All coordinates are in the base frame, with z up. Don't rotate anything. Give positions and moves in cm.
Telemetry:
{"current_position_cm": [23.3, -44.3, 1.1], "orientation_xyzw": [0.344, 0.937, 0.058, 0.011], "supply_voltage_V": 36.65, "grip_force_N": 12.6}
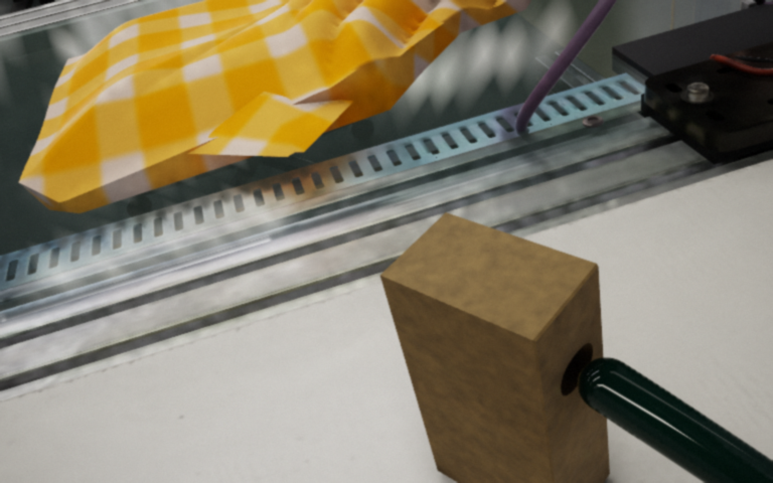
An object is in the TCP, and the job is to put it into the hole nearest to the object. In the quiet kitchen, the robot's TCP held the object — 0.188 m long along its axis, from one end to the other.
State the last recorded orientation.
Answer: [0.344, 0.937, 0.058, 0.011]
